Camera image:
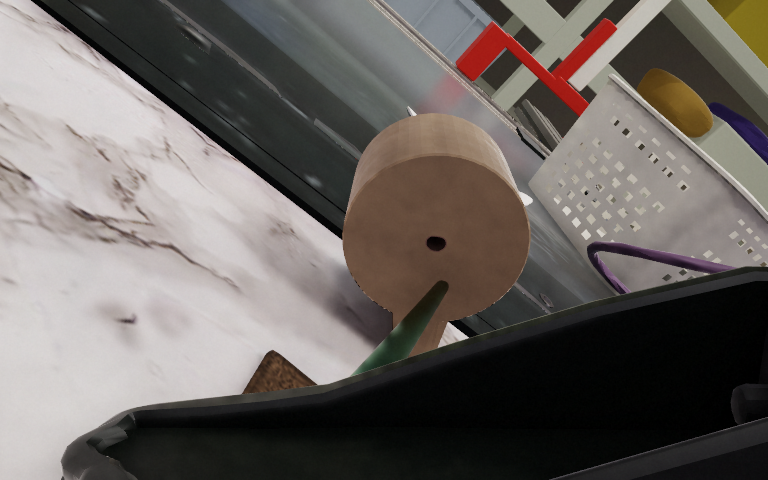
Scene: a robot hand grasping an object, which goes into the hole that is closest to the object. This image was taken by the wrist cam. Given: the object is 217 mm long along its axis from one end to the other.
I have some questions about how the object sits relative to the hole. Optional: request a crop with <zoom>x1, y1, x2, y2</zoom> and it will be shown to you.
<zoom>340, 190, 520, 370</zoom>
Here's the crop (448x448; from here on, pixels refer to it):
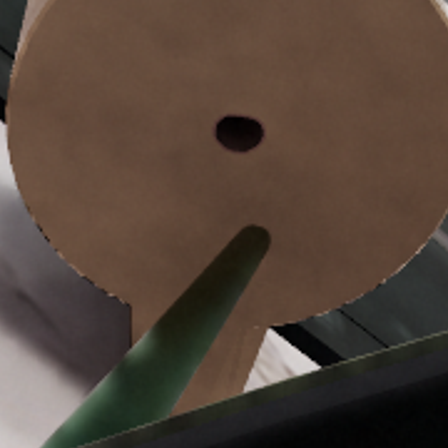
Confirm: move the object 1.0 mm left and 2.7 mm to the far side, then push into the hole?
No. That move goes the wrong way. Swing the object's rear end 15° right and 11° to the far side, pivoting on its leading end. Shift the object 1.0 mm left and 2.7 mm to the near side. Then guide it straight in.
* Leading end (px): [258, 233]
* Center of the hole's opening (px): [238, 134]
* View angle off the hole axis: 26°
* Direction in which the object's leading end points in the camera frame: [0.31, -0.27, 0.91]
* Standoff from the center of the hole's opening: 15.3 mm
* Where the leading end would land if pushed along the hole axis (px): [251, 157]
